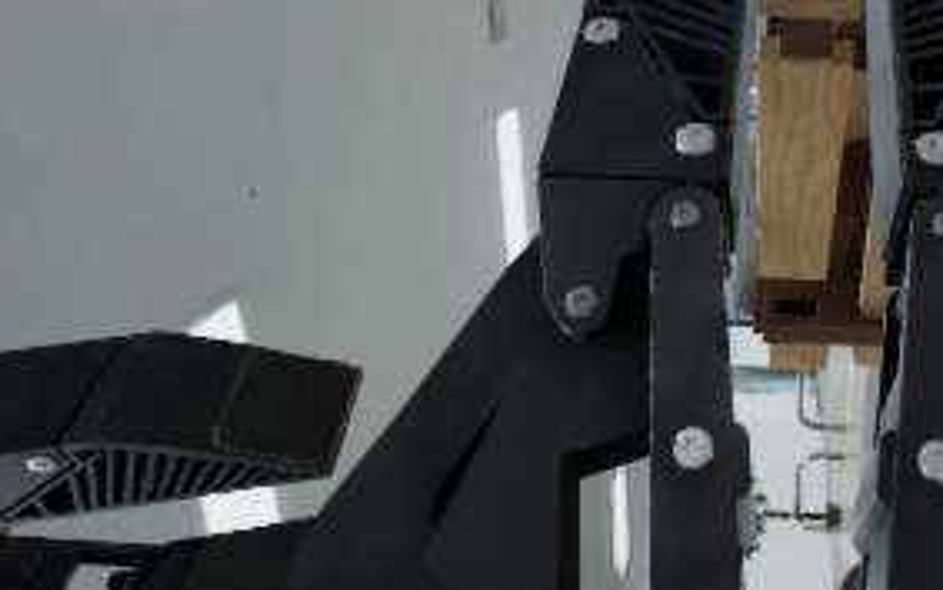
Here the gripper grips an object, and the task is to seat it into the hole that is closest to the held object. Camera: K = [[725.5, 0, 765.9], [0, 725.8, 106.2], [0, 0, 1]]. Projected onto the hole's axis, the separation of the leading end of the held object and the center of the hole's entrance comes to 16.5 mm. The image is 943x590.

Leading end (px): [791, 281]
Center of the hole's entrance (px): [796, 307]
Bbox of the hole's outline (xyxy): [776, 300, 817, 314]
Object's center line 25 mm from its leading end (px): [794, 244]
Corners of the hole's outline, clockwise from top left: [776, 300], [816, 301], [817, 314], [776, 313]
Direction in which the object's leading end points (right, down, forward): [0.00, 0.66, 0.76]
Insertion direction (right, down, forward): [-0.01, 0.82, 0.58]
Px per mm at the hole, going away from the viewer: 2.2
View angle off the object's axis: 28 degrees
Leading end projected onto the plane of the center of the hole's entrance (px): [790, 312]

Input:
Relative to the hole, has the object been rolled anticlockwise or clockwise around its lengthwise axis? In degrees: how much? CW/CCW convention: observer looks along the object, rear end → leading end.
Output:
Can't tell exactly from this view: probably between 24 degrees clockwise and 6 degrees anticlockwise. A closer look or another angle would help.

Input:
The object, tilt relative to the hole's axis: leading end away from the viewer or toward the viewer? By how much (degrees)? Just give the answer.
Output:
14 degrees away

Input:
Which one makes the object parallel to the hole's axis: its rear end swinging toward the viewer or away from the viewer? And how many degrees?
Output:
14 degrees away

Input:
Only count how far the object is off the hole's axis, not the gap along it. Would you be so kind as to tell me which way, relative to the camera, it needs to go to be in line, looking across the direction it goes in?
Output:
Away from the camera

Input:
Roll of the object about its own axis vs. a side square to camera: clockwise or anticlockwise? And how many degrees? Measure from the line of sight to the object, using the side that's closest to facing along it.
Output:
Hard to tell from this view: probably between 13 degrees clockwise and 17 degrees anticlockwise. I'd look again from closer, or from another side.
